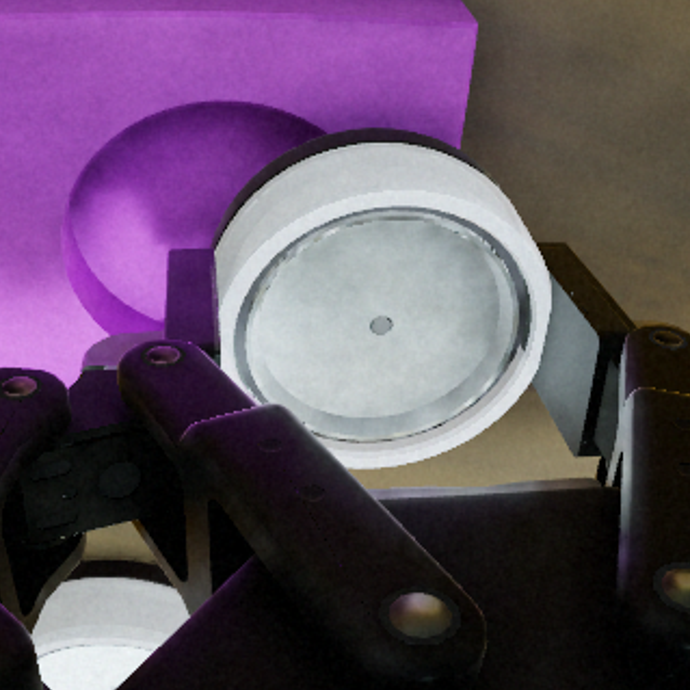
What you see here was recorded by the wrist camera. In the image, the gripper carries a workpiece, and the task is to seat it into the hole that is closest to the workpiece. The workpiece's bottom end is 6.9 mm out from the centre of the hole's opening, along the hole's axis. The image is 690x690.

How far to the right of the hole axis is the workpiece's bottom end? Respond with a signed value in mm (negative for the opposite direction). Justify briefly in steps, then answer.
Leading end at (364, 268), hole at (222, 248)
Gap along the axis ≈ 6.9 mm
Pushed straight in, it lands at (360, 248)
Its miss has a component of 136.7 px to the right
Scale that way ≈ 5.28 px/mm
Offset = 136.7 / 5.28 = 25.9 mm
So: 25.9
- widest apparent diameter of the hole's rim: 322 px
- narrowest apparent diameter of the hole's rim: 271 px
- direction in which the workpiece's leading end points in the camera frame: [-0.01, -0.62, 0.79]
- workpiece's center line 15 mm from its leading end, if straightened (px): (376, 317)
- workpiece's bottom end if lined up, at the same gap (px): (222, 268)
